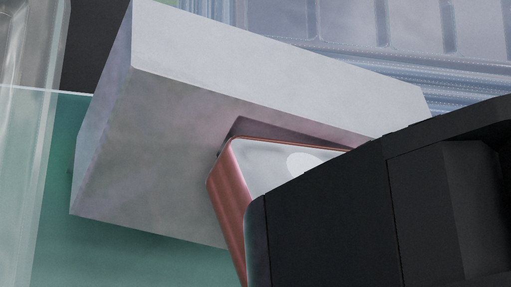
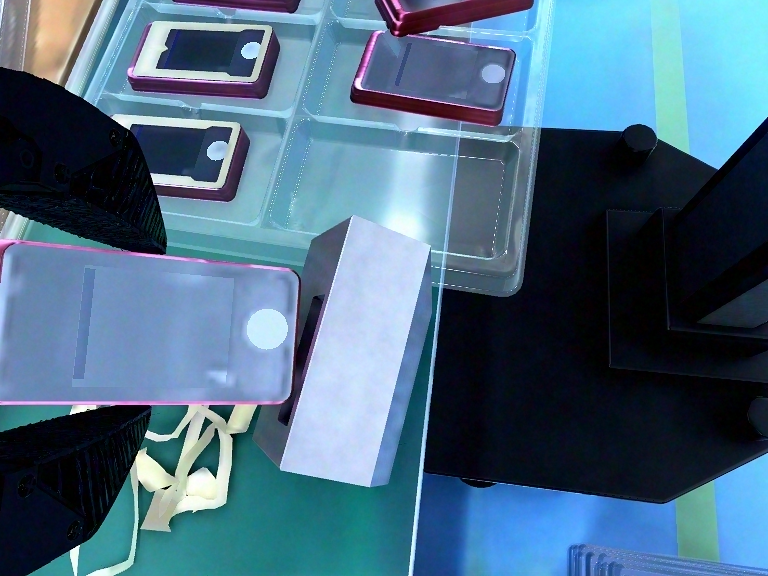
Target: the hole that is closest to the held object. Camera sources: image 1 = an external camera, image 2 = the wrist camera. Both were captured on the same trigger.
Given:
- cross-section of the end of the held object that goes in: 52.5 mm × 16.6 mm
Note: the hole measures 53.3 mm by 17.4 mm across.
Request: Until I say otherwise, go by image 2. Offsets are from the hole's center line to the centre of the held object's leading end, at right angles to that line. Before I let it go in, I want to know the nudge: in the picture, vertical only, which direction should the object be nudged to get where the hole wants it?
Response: Down
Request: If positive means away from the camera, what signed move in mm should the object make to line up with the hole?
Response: +1.6 mm
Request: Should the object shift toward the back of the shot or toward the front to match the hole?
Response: Toward the back
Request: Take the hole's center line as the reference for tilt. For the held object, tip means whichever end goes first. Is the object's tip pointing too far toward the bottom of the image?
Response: No
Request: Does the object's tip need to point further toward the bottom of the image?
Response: Yes
